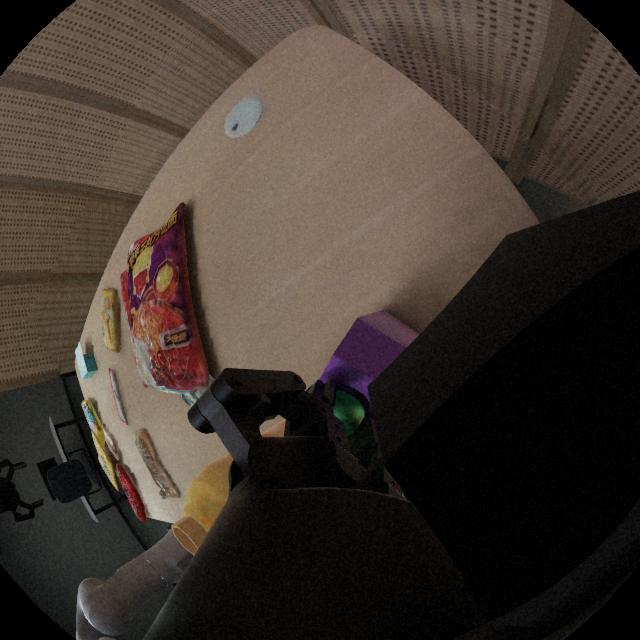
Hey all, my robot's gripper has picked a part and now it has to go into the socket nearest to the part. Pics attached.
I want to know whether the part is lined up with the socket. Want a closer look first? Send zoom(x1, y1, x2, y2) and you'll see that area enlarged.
zoom(300, 360, 400, 460)
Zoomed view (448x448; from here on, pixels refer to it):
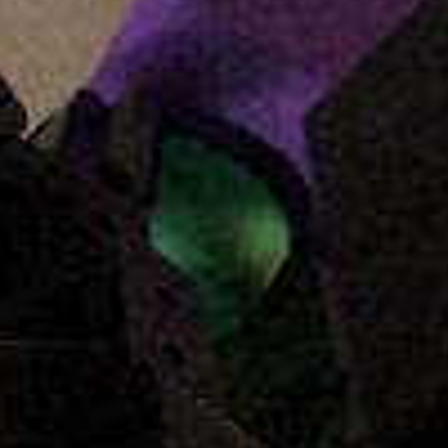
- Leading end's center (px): [202, 200]
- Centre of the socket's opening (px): [214, 179]
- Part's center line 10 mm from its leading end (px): [170, 247]
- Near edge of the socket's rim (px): [243, 127]
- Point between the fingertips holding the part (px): [186, 239]
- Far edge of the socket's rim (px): [189, 223]
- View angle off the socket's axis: 59.3°
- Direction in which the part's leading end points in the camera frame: [0.52, -0.55, 0.65]
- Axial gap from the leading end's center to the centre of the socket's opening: 4.8 mm
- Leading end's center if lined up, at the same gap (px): [202, 201]
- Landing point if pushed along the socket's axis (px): [214, 178]

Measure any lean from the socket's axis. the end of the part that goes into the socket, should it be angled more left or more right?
left

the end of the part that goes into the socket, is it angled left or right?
right
